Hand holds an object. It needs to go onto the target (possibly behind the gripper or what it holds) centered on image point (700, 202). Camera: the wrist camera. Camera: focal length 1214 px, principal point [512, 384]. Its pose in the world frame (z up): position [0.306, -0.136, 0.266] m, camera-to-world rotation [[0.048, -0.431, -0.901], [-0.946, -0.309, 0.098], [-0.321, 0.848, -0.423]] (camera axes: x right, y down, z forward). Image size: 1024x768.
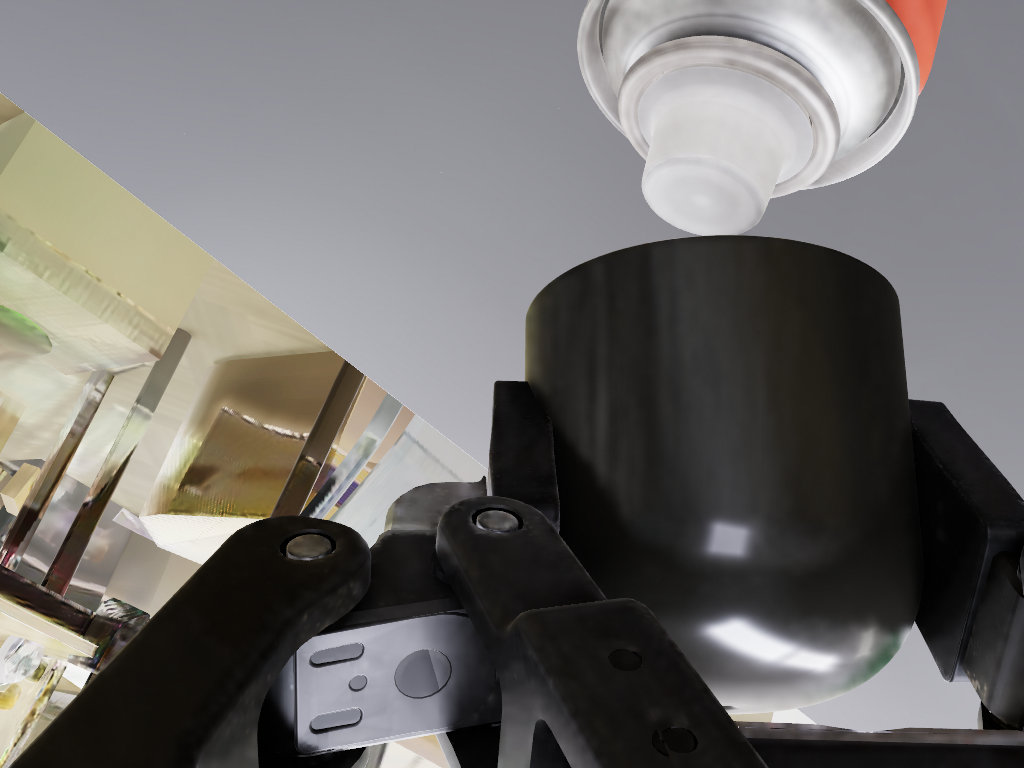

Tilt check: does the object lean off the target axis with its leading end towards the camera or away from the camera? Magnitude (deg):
Towards, 4°
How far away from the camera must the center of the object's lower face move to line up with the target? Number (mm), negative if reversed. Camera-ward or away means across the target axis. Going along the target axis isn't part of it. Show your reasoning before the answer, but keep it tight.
Leading end at [708, 324], target at [700, 202]
Gap along the axis ≈ 12.5 mm
Pushed straight on, it lands at [729, 253]
Its miss has a component of 41.5 px away from the camera
Scale that way ≈ 4.06 px/mm
Offset = 41.5 / 4.06 = 10.2 mm
Answer: -10.2
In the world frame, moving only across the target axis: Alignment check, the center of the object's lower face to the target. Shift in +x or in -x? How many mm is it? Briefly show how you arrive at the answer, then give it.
Move right ≈ -6.2 mm, along [0.02, -1.00, 0.00]
Move away from the camera ≈ -10.2 mm, along [-1.00, -0.02, 0.00]
x: -6.2 × 0.02 + -10.2 × -1.0 = 10.1 mm
Answer: +x, 10.1 mm
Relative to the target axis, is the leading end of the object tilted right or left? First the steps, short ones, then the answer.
Leading end at [708, 324]
50 mm back along its center line: [722, 682]
If it were straight, that would be at [607, 656]
The difference has a component of 120.2 px right
At about 8.09 px/mm, that's 120.2 / 8.09 = 14.9 mm
Its back end leans asin(14.9 / 50) = 17° that way, so its leading end points left
Answer: Left
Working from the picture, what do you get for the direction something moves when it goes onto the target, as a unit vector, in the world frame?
[0.00, 0.00, -1.00]
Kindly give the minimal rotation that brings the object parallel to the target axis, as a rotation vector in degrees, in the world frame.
[-17, 3, 0]
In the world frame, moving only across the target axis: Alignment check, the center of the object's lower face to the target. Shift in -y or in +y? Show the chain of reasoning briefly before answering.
Move right ≈ -6.2 mm, along [0.02, -1.00, 0.00]
Move away from the camera ≈ -10.2 mm, along [-1.00, -0.02, 0.00]
y: -6.2 × -1.0 + -10.2 × -0.02 = 6.4 mm
Answer: +y
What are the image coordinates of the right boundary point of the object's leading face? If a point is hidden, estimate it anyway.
[891, 329]
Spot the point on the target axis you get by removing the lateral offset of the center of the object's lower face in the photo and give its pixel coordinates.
[676, 274]
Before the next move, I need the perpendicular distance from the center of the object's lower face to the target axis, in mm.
12.0 mm
